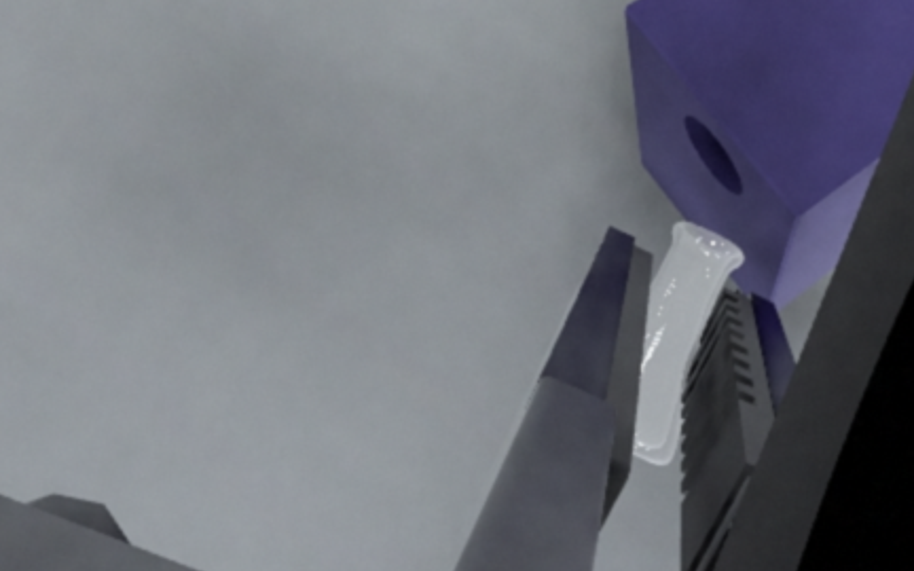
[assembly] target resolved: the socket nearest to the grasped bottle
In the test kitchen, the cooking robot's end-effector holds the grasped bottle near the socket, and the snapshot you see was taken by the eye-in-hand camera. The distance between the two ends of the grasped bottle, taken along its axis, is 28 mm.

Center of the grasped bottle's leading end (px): (711, 238)
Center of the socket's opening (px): (712, 155)
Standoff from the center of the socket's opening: 5 mm
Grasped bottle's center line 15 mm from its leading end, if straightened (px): (616, 306)
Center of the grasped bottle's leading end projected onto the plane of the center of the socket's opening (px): (738, 219)
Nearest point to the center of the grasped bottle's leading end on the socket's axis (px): (683, 175)
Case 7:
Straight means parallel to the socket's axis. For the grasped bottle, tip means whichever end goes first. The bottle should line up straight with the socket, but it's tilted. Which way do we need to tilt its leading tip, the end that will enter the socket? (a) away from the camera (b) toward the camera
b
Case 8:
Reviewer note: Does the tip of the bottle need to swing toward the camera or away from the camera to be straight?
The tip needs to swing 5° toward the camera.
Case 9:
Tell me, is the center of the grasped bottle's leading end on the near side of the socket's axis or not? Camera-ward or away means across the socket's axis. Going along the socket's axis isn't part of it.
No
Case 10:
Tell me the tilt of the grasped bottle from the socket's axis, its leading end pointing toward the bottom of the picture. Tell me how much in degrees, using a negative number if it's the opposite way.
-27
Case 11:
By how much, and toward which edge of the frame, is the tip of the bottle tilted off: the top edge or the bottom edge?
27° toward the top edge
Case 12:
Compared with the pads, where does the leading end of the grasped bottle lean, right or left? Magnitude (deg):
Right, 3 degrees
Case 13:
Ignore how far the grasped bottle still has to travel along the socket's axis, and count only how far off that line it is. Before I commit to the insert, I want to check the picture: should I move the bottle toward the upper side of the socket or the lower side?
Move it toward the upper side in the picture.
